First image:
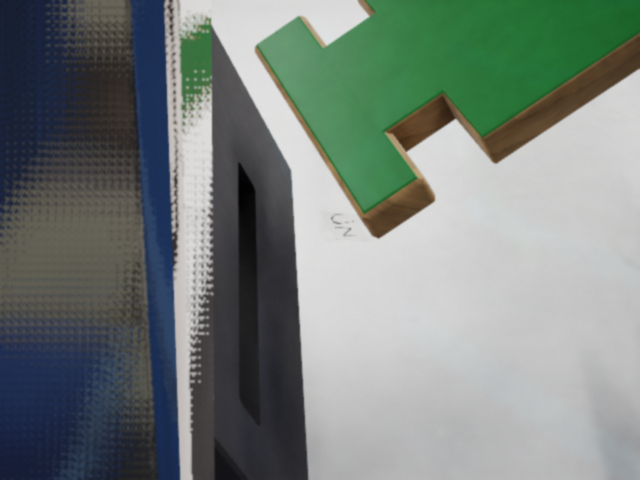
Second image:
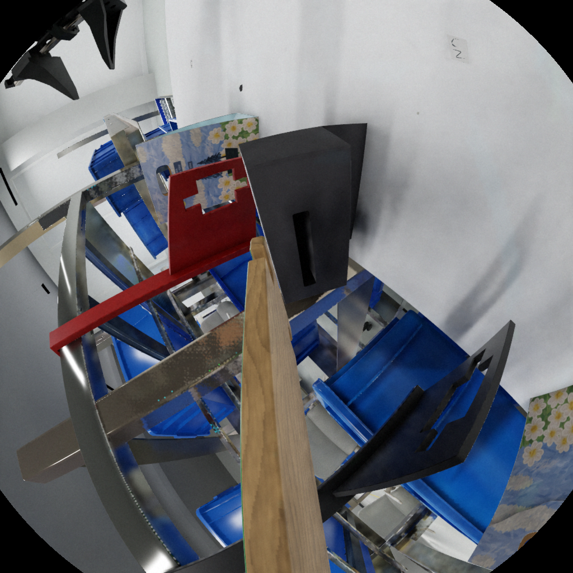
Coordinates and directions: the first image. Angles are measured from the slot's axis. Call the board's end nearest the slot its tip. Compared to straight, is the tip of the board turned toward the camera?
Yes
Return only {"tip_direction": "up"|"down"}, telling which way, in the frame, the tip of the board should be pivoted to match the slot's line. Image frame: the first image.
{"tip_direction": "up"}
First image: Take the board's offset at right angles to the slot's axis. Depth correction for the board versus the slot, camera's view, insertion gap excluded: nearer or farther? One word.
farther
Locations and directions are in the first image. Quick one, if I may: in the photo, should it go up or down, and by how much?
Down, 26.3 mm
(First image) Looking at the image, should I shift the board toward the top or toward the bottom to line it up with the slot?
Shift it toward the bottom of the image.
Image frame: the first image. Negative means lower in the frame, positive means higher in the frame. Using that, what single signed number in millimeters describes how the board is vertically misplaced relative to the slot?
+26.3 mm
